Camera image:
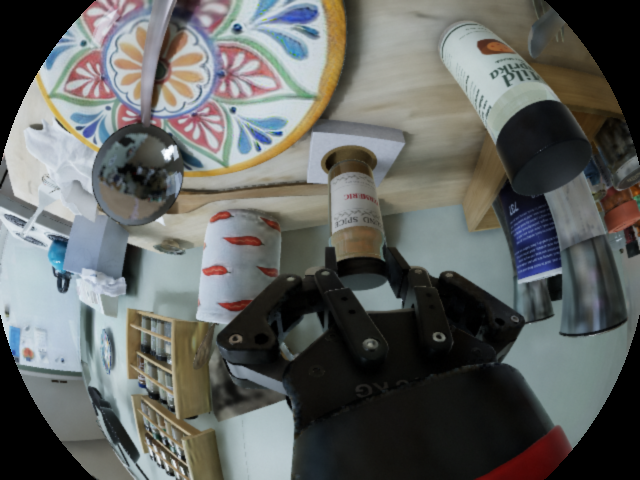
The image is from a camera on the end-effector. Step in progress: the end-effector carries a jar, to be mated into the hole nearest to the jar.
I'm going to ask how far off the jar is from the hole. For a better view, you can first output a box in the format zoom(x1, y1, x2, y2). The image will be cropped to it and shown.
zoom(210, 90, 450, 330)
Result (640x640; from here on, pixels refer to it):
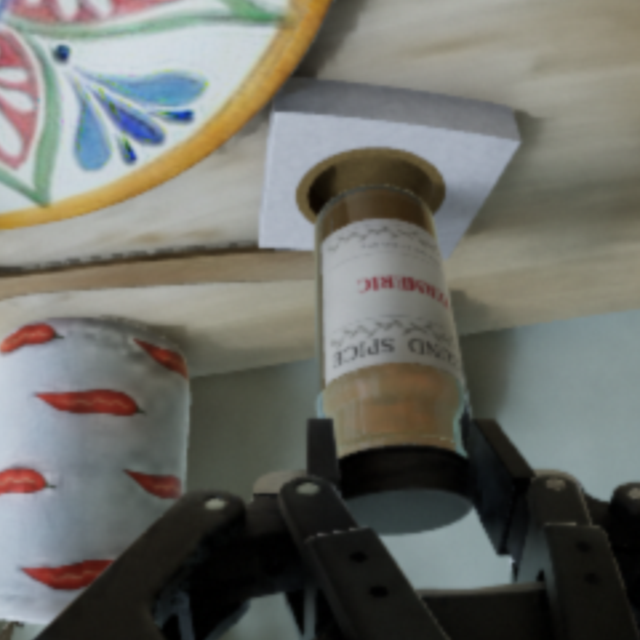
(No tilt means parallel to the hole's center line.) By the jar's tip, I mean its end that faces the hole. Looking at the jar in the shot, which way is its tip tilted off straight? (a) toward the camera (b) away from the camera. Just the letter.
b
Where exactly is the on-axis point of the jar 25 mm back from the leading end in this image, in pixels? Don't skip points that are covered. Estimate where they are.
(379, 275)
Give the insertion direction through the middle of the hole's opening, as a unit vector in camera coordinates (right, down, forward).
[-0.01, -0.95, 0.32]
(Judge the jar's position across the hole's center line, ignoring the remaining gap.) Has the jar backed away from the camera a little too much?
Yes
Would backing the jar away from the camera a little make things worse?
Yes
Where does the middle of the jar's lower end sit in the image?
(374, 226)
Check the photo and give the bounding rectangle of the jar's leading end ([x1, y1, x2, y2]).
[315, 181, 432, 265]
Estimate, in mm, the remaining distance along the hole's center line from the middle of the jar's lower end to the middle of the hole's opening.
7.3 mm
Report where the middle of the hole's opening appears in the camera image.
(371, 196)
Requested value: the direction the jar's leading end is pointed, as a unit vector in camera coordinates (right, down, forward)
[0.01, -0.87, 0.49]
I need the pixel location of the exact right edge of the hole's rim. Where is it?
(433, 192)
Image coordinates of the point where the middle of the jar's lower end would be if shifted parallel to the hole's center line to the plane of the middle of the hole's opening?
(372, 211)
